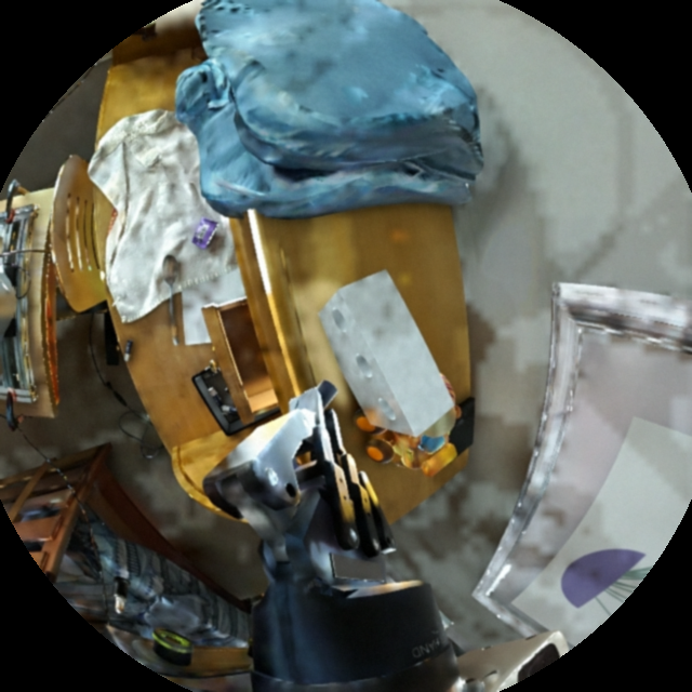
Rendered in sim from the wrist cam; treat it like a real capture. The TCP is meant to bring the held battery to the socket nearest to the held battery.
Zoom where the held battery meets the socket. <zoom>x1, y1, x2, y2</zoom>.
<zoom>290, 310, 400, 420</zoom>
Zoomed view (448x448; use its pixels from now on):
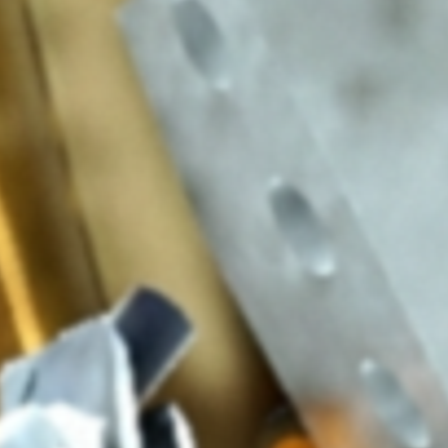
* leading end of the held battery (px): [165, 309]
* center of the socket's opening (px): [300, 227]
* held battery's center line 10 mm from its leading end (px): [132, 351]
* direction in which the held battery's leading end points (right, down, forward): [0.57, -0.68, 0.47]
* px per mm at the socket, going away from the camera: 2.0
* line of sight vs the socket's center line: 68 degrees
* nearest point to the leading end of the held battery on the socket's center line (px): [169, 304]
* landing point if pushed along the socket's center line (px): [293, 233]
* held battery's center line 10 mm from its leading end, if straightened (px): [119, 337]

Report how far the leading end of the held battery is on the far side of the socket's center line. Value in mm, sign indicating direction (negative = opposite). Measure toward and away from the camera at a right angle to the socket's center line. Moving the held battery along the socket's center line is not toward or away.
4.7

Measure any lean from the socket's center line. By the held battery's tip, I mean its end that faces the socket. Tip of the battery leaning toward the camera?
No
